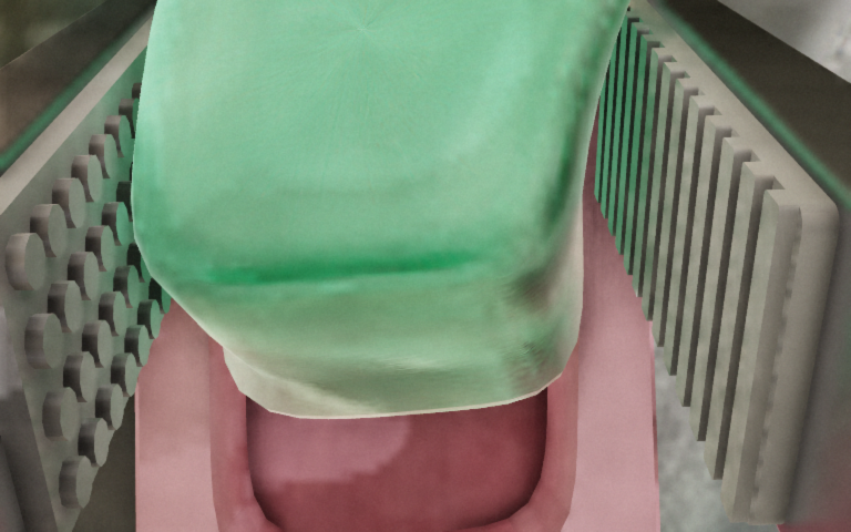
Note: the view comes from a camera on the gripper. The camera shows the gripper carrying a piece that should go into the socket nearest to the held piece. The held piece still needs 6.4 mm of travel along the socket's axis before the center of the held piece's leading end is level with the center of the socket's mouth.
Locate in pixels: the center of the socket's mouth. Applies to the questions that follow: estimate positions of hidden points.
(396, 368)
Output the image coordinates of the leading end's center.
(403, 210)
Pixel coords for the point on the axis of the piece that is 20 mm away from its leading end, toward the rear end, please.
(400, 141)
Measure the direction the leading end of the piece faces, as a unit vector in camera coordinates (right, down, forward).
[-0.01, 0.27, 0.96]
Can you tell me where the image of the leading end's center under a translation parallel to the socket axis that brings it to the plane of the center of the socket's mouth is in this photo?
(404, 216)
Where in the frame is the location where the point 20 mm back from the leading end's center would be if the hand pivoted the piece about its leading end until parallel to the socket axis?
(402, 187)
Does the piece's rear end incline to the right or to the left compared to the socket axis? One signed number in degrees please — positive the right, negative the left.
-0.6
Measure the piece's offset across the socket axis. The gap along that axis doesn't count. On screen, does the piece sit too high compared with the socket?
Yes
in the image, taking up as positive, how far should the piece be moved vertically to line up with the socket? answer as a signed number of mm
-18 mm
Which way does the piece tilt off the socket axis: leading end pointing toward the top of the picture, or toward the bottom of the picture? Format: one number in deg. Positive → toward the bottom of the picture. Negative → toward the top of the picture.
12.8
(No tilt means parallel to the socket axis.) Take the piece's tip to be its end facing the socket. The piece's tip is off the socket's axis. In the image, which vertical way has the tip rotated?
Down
